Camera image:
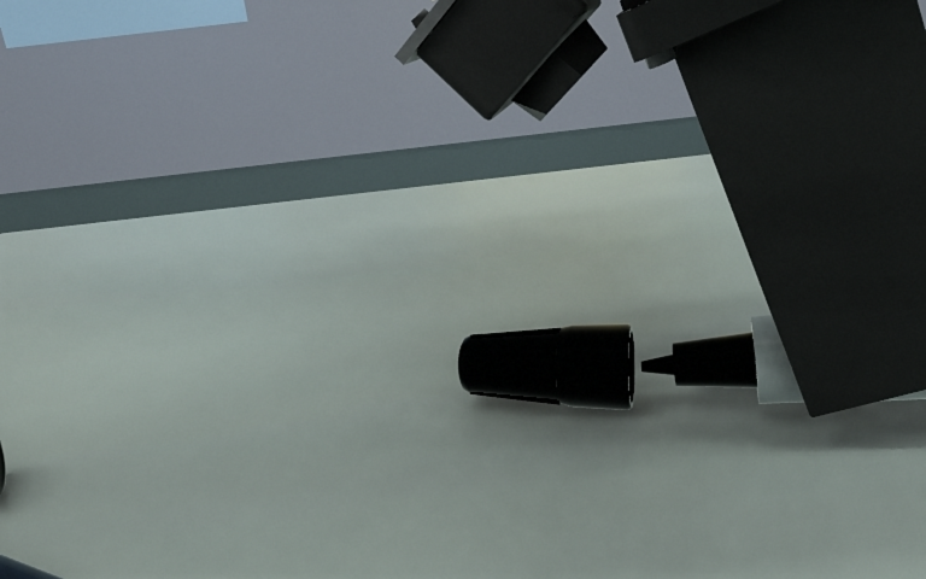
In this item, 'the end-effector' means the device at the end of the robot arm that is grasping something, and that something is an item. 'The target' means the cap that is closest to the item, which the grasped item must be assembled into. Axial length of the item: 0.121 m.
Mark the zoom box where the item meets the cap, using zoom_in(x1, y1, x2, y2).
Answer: zoom_in(580, 270, 780, 470)
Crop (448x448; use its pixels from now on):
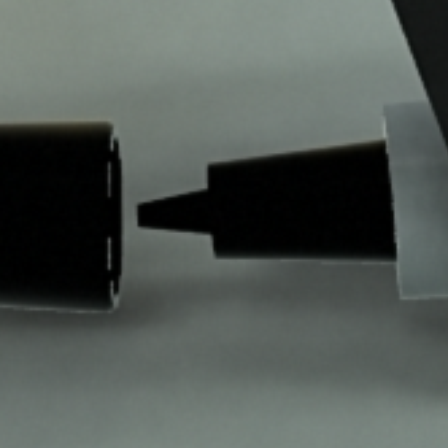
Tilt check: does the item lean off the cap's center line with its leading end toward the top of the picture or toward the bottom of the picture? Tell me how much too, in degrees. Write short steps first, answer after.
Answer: Leading end at (138, 216)
20 mm back along its center line: (391, 200)
If it were straight, that would be at (391, 220)
The difference has a component of 19.8 px toward the top of the picture
At about 12.52 px/mm, that's 19.8 / 12.52 = 1.6 mm
Its tail end leans asin(1.6 / 20) = 5° that way, so its leading end points toward the bottom of the picture
Answer: down, 5°
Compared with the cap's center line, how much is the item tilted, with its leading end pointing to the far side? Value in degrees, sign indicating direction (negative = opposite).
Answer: 2
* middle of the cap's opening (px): (115, 216)
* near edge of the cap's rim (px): (108, 216)
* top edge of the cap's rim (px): (115, 135)
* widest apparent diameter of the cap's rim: 161 px
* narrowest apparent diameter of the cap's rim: 13 px
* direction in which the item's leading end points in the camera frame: [-0.95, 0.09, 0.30]
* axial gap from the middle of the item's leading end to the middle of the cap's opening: 1.9 mm
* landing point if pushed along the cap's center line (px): (115, 215)
